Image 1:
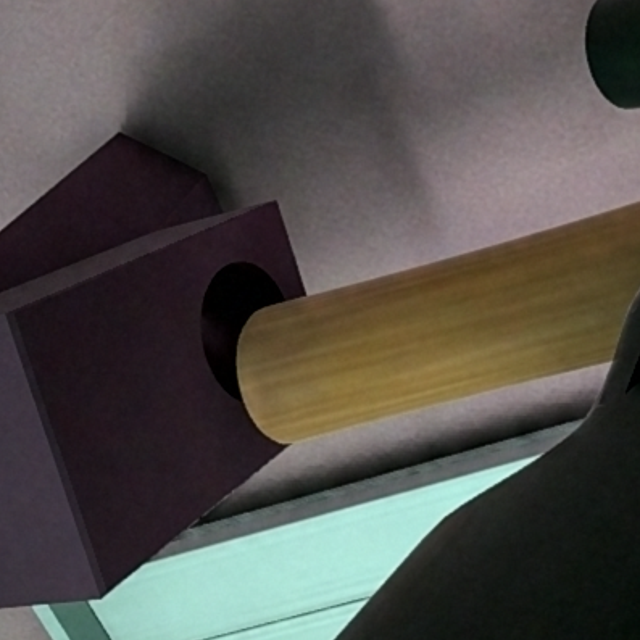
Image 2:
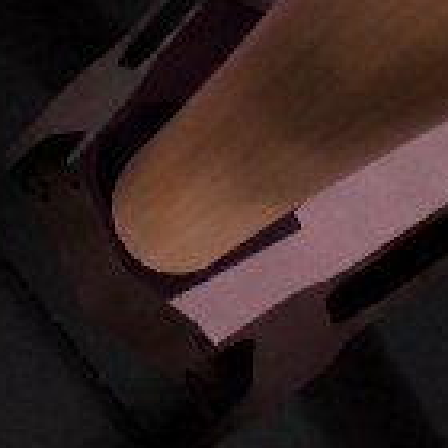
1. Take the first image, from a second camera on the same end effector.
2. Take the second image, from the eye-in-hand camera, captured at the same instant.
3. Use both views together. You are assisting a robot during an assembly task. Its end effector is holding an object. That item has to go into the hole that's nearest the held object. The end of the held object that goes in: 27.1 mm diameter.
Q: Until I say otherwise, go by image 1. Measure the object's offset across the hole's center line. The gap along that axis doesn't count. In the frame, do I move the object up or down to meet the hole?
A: up
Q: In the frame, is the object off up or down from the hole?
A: down
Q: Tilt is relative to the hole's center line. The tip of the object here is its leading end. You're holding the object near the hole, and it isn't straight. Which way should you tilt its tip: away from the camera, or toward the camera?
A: away
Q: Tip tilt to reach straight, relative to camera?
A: 6° away from the camera.
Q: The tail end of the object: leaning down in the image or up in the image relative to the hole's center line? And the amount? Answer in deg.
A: 4 degrees up
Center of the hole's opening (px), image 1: (249, 331)
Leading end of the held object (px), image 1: (272, 376)
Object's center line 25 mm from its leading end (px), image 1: (383, 346)
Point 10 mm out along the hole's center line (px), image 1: (289, 323)
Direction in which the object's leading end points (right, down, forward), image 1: [-0.91, 0.29, 0.28]
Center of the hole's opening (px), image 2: (162, 166)
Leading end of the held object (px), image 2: (173, 208)
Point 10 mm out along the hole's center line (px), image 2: (171, 157)
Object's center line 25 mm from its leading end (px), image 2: (211, 177)
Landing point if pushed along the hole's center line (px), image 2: (169, 211)
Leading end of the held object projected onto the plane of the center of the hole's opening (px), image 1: (255, 379)
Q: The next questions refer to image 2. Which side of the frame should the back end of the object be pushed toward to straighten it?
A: Left
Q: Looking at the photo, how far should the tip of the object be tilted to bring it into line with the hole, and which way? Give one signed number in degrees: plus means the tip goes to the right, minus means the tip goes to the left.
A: 5°
